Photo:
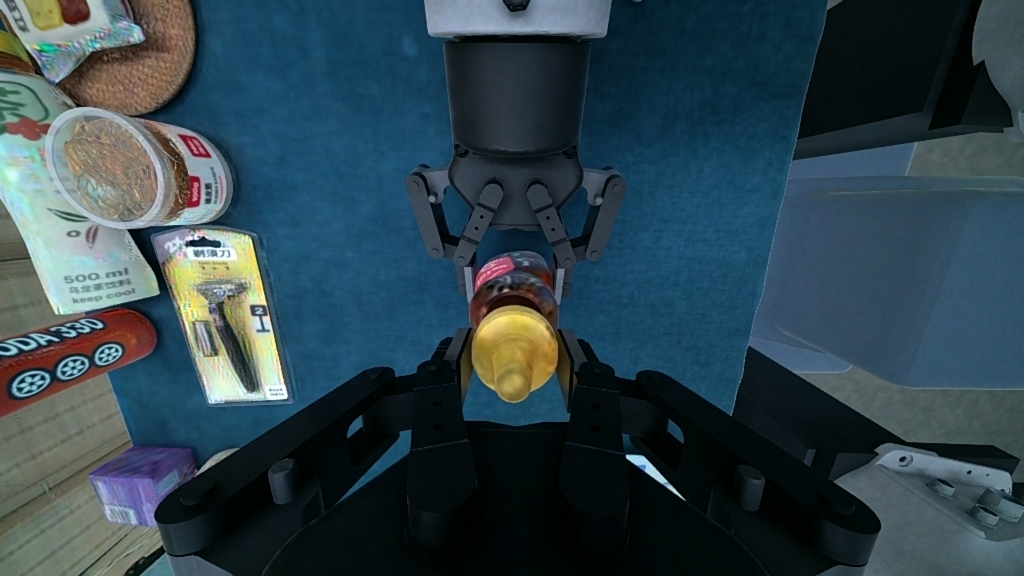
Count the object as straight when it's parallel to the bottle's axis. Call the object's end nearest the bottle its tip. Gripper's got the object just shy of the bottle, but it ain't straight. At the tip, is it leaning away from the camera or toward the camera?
Away
